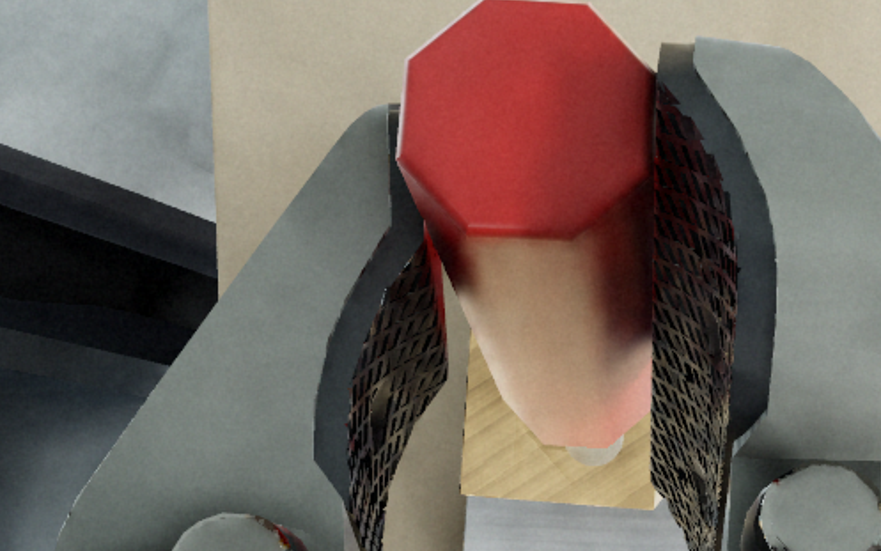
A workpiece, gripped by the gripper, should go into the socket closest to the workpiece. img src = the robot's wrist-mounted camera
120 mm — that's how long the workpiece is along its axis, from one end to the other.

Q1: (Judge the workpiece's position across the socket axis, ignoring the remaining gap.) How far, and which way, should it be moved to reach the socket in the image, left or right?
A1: 5.9 mm left
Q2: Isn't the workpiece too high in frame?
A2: No
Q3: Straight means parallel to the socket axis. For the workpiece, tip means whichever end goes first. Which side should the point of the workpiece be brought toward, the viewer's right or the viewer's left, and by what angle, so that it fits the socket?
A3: The viewer's right, 4°
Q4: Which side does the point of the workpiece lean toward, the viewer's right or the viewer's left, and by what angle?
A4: The viewer's left, 4°
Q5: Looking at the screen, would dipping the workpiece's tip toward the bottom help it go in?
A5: No
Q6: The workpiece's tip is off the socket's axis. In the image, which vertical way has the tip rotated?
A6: Down
